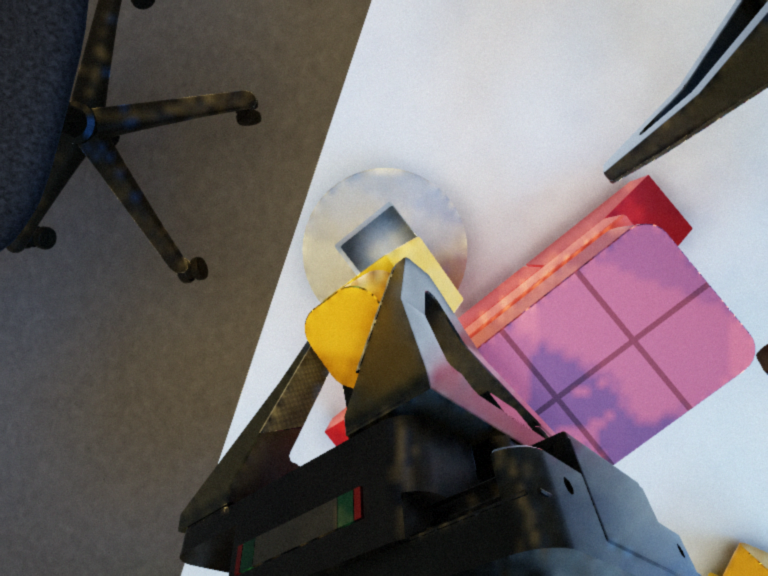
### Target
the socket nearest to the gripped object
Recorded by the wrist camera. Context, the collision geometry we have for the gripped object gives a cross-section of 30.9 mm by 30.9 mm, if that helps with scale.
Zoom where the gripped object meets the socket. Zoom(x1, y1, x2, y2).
zoom(280, 170, 580, 470)
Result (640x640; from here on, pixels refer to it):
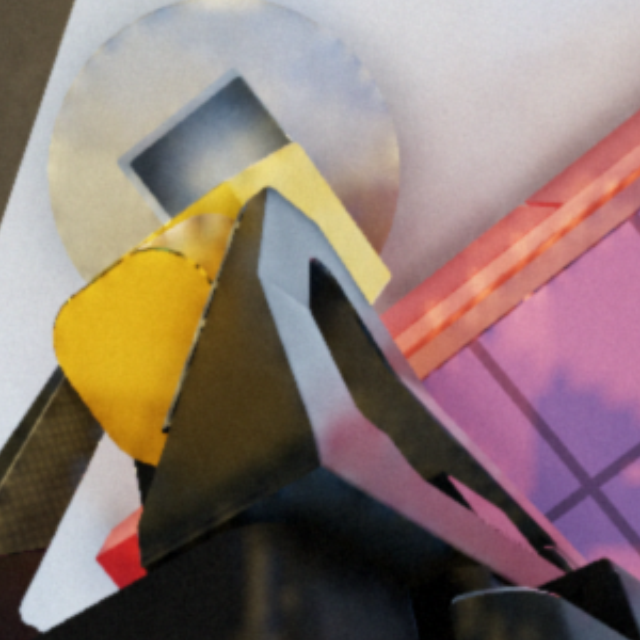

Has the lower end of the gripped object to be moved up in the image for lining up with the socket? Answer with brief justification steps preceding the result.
Leading end at (280, 251), socket at (221, 174)
Gap along the axis ≈ 17.3 mm
Pushed straight in, it lands at (283, 246)
Its miss has a component of 72.1 px down in the image
Scale that way ≈ 4.85 px/mm
Offset = 72.1 / 4.85 = 14.9 mm
=> yes

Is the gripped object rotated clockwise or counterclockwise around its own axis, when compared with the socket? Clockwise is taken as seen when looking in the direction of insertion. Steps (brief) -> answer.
Across its leading end, its midline runs from (233, 185) to (327, 318)
Matched to the socket, that would run from (230, 187) to (330, 316)
So it's rolled about 3° clockwise
=> clockwise

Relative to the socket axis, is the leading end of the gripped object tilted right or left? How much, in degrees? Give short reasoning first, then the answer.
Leading end at (280, 251)
50 mm back along its center line: (178, 341)
If it were straight, that would be at (270, 273)
The difference has a component of 94.4 px left
At about 6.98 px/mm, that's 94.4 / 6.98 = 13.5 mm
Its rear end leans asin(13.5 / 50) = 16° that way, so its leading end points right
=> right, 16 deg

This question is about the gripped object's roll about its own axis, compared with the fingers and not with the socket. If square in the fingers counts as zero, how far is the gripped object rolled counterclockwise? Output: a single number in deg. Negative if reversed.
-1

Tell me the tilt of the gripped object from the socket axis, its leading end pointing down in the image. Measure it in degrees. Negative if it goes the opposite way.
-12

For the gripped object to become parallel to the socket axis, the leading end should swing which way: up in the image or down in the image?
down

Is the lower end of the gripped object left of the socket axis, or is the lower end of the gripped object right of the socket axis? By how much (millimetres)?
right, 12.8 mm
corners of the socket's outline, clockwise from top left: (114, 161), (234, 65), (329, 187), (207, 281)
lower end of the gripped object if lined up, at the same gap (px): (213, 173)
